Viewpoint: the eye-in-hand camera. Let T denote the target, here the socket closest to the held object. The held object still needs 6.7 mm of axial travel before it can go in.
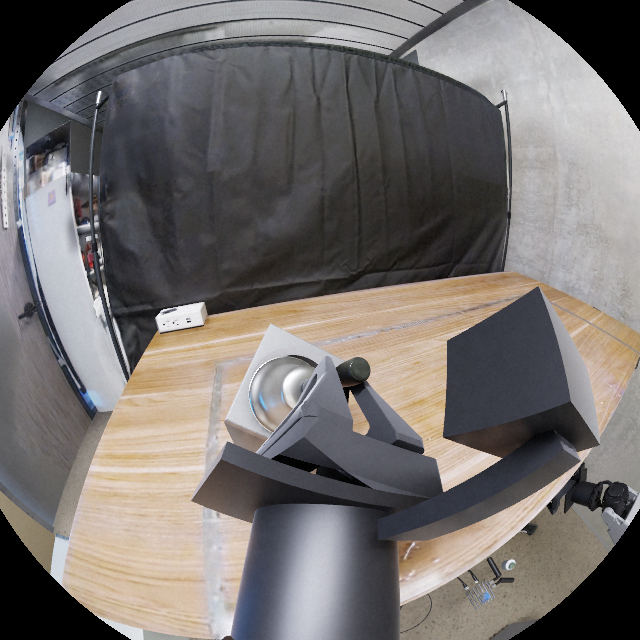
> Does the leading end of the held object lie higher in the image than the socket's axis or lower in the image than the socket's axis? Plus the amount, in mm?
Lower, 6.8 mm
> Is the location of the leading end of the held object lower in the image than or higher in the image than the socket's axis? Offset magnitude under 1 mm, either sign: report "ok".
Lower
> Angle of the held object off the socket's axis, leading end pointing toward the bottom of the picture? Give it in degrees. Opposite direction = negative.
-5
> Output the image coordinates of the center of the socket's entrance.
(297, 391)
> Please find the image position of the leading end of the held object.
(288, 396)
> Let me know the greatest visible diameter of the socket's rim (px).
78 px
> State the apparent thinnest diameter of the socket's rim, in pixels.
72 px
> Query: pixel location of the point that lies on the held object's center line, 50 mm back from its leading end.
(307, 389)
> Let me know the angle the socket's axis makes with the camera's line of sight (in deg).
23°
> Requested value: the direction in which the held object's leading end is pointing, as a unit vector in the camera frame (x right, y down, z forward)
[-0.40, 0.38, 0.84]
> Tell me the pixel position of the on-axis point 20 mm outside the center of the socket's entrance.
(304, 387)
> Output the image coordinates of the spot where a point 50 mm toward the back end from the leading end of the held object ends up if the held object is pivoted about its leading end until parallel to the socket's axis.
(307, 384)
